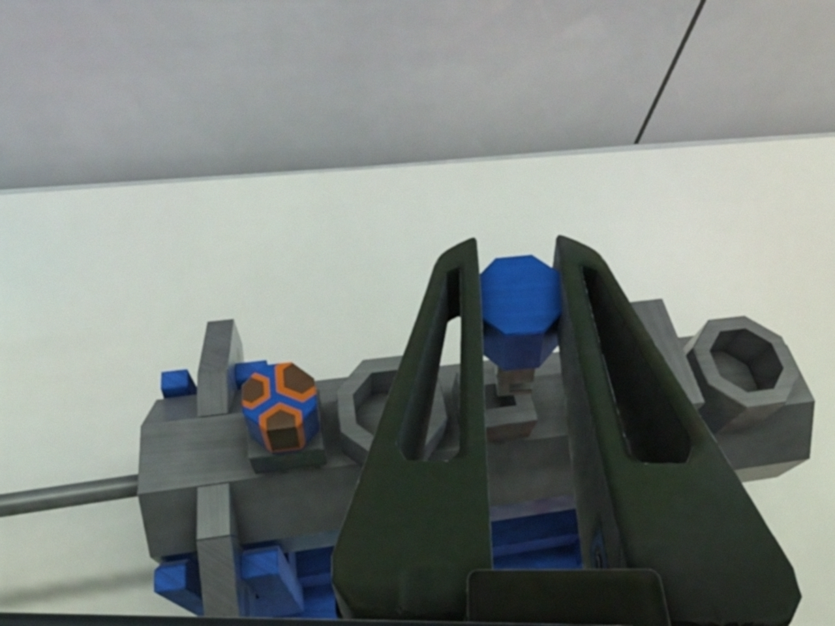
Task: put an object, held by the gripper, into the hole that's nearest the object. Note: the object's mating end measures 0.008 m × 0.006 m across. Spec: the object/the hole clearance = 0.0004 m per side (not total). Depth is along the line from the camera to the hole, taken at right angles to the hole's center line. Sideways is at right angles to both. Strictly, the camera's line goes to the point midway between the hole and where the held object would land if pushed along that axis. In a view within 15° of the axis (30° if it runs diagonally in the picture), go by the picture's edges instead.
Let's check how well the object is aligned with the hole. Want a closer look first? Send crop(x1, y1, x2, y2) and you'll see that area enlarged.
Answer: crop(430, 290, 620, 480)
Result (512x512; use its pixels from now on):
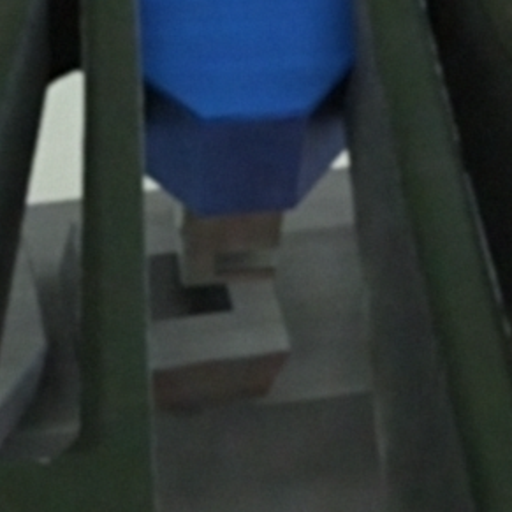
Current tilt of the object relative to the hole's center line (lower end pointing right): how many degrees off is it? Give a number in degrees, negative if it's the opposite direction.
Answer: +8
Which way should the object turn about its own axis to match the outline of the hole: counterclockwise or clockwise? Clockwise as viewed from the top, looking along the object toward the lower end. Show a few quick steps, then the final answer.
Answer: Across its lower end, its midline runs from [178, 255] to [271, 247]
Matched to the hole, that would run from [179, 260] to [270, 242]
So it's rolled about 7° clockwise
Answer: Counterclockwise
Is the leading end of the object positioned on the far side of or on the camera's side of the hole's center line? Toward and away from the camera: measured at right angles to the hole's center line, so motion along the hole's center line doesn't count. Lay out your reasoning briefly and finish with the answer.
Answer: Lower end at [225, 251], hole at [180, 284]
Gap along the axis ≈ 14.3 mm
Pushed straight in, it lands at [196, 316]
Its miss has a component of 22.9 px towards the camera
Scale that way ≈ 9.72 px/mm
Offset = 22.9 / 9.72 = 2.4 mm
Answer: Camera's side
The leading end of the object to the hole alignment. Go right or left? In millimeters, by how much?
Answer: Left, 2.4 mm
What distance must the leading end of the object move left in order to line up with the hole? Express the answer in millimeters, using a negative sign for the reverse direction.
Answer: +2.4
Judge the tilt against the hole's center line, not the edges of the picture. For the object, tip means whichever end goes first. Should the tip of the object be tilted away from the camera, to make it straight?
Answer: No
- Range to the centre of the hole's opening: 17.1 cm
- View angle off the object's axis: 22°
